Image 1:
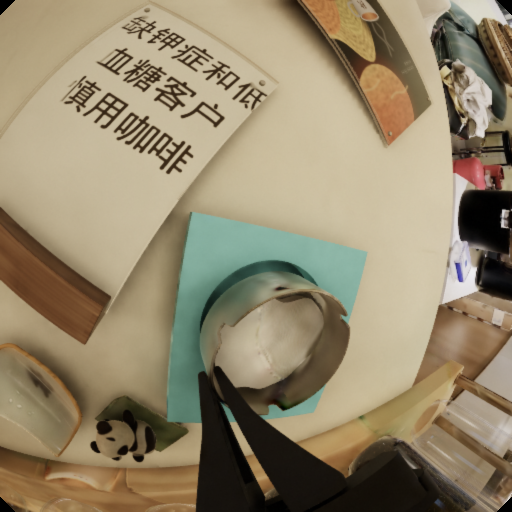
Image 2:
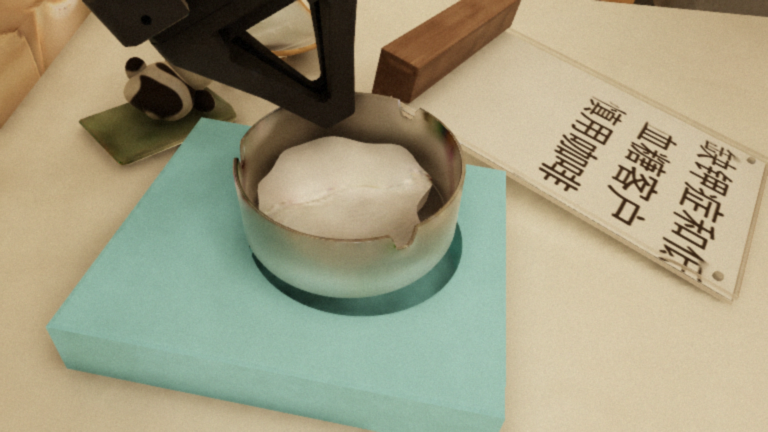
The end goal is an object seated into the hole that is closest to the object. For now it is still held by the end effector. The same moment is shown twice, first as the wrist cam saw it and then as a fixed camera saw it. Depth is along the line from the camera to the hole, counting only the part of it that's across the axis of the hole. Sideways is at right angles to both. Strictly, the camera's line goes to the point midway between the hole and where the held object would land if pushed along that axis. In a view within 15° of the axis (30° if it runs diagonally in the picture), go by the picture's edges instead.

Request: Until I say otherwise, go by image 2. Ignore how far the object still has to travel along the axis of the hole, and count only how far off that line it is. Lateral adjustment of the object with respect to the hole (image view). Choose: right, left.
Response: Right
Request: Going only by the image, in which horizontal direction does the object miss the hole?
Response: Leftward
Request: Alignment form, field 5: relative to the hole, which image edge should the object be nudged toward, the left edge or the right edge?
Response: Right edge
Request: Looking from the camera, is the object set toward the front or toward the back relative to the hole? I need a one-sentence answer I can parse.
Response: It is set toward the back.
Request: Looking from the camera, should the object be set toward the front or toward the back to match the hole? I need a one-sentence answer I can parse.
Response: It should be set toward the front.
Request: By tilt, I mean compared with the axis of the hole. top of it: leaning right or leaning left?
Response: left
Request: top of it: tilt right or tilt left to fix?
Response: right
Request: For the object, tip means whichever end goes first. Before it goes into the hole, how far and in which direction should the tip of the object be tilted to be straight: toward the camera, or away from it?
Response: 2.9° toward the camera
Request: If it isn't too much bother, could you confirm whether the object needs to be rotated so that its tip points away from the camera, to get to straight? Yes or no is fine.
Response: No
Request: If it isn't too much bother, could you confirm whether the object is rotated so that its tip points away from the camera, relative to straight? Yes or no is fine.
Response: Yes
